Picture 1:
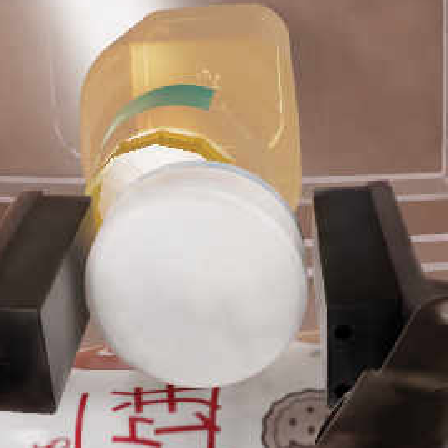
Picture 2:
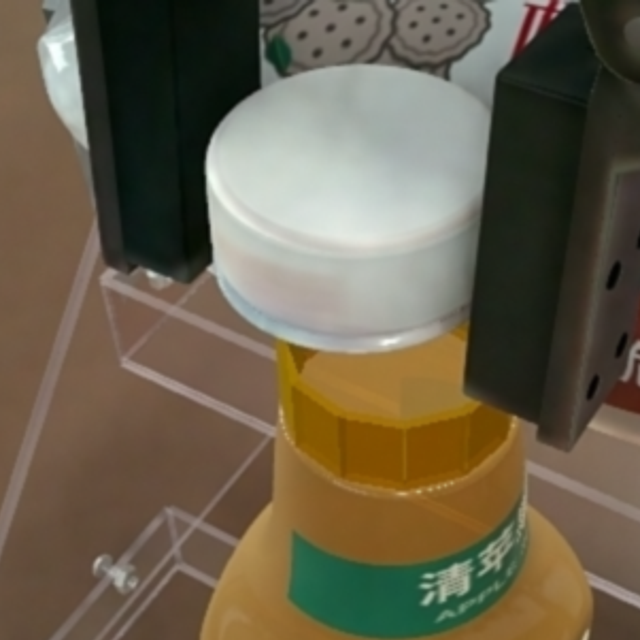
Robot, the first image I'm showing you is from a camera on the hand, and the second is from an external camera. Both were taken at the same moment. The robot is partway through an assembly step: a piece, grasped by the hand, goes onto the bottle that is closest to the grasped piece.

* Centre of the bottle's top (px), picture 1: (162, 226)
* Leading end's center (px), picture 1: (201, 258)
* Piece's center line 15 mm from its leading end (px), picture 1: (195, 290)
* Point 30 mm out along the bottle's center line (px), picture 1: (140, 285)
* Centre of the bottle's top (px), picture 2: (399, 335)
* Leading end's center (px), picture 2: (359, 252)
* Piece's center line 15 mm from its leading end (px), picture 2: (358, 160)
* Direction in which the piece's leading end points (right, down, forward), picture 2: [0.04, 0.67, 0.74]
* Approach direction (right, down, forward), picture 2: [0.05, 0.66, 0.75]
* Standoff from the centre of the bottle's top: 8.4 mm
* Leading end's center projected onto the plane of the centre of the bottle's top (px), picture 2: (360, 298)
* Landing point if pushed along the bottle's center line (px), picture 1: (204, 243)
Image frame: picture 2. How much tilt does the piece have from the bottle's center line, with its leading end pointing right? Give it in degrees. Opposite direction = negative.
0
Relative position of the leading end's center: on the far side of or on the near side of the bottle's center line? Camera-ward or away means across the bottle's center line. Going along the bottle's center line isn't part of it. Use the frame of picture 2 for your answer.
Far side
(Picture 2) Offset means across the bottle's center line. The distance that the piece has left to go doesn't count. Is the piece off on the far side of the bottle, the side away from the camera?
Yes
